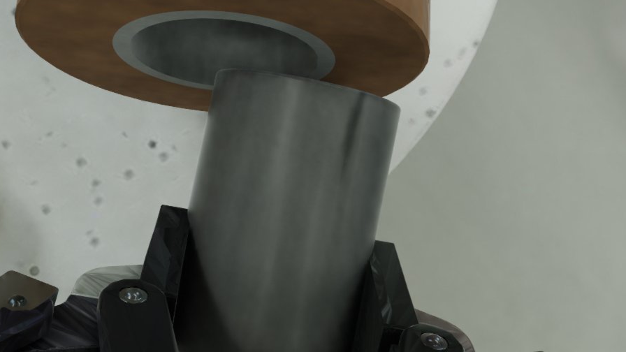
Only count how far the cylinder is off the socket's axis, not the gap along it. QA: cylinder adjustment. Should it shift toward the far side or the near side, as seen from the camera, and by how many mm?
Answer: Far side, 3 mm

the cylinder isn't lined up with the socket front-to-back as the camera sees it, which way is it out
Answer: forward, toward the camera

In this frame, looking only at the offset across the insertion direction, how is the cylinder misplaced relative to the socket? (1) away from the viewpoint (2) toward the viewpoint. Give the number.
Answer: 2

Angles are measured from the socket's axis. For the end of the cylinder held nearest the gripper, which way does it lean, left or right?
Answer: left

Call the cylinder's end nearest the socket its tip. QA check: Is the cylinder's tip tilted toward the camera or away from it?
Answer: The tip is tilted 13° toward the camera.

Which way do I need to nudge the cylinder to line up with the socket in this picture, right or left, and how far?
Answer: Left, 20 mm

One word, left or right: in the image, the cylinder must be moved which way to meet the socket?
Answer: left
